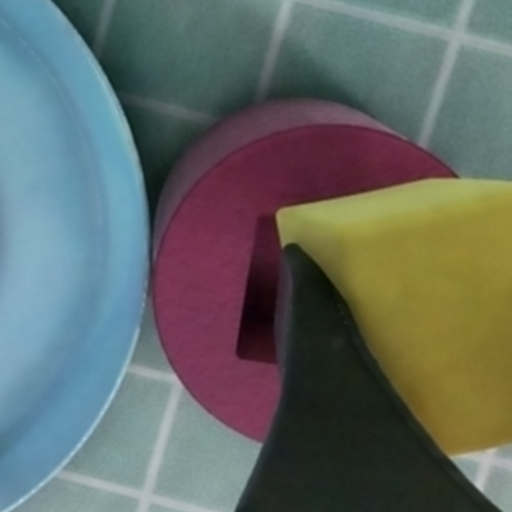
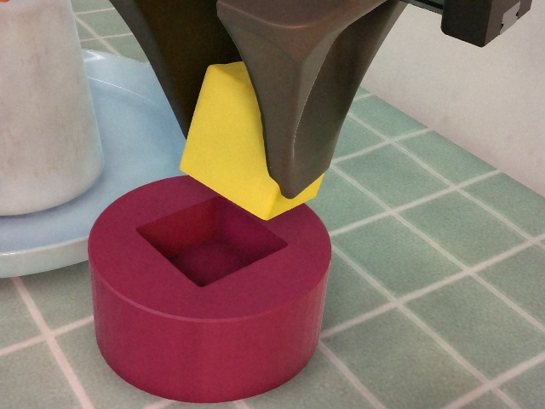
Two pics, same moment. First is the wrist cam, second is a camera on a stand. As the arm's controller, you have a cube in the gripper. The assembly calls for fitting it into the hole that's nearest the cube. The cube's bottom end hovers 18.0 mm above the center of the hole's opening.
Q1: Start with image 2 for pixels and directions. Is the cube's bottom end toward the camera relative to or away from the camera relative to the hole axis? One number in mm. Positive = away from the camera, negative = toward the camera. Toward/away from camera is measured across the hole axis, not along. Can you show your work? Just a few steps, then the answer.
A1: Image 2: leading end at (249, 182), hole at (211, 237)
Image 1: leading end at (374, 279), hole at (326, 295)
Let g be the gap along the axis, d the offset away from image 2's camera, and s the offset to the right in image 2
s ≈ 11.5 mm
In image 2 it looks 17.9 mm out along the axis: 0.8 g + 0.6 d - 0.02 s = 17.9
In image 1 it looks 1.2 mm out along the axis: 0.49 g - 0.85 d - 0.21 s = 1.2
Solving: g = 18.0 mm, d = 6.2 mm
=> 6.2
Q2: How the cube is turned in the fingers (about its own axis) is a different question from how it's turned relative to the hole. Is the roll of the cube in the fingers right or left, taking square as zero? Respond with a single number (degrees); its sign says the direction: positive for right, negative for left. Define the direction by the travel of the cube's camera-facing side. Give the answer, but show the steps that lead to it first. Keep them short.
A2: Across its leading end, its midline runs from (207, 158) to (293, 207)
Square in the fingers, that would run from (212, 157) to (288, 209)
So it's rolled about 9° right
=> 9
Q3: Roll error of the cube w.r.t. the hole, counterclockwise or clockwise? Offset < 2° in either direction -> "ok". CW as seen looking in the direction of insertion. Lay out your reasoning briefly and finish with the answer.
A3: Across its leading end, its midline runs from (207, 158) to (293, 207)
Matched to the hole, that would run from (217, 156) to (284, 210)
So it's rolled about 16° counterclockwise
=> Counterclockwise
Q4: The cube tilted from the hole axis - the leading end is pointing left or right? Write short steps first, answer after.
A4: Leading end at (249, 182)
10 mm back along its center line: (259, 155)
If it were straight, that would be at (251, 155)
The difference has a component of 8.0 px right
At about 3.17 px/mm, that's 8.0 / 3.17 = 2.5 mm
Its tail end leans asin(2.5 / 10) = 14° that way, so its leading end points left
=> Left
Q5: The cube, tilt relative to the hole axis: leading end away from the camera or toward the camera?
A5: Toward
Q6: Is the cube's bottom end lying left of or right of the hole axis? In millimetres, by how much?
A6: 11.5 mm right
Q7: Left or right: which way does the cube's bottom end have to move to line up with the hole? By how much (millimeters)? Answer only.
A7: 11.5 mm left
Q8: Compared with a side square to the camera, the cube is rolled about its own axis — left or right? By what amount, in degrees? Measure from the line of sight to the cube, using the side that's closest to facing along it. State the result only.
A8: 25° left
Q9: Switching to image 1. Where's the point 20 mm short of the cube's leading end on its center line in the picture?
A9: (426, 300)
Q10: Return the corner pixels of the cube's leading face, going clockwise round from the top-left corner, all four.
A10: (273, 205), (437, 177), (477, 355), (306, 388)
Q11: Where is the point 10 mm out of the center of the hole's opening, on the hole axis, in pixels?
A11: (338, 318)
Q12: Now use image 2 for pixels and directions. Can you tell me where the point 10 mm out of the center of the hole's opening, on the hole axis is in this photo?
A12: (212, 212)
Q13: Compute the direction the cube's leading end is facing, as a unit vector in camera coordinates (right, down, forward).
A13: [-0.32, 0.85, 0.42]
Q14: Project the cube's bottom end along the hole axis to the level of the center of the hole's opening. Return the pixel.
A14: (246, 227)
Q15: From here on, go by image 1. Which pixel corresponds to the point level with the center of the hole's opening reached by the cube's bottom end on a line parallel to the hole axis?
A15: (347, 243)
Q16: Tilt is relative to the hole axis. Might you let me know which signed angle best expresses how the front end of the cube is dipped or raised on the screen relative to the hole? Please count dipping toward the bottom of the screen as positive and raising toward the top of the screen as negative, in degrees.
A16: +15°
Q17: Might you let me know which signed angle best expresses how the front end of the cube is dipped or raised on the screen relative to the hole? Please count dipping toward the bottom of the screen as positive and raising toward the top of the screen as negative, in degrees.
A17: +15°
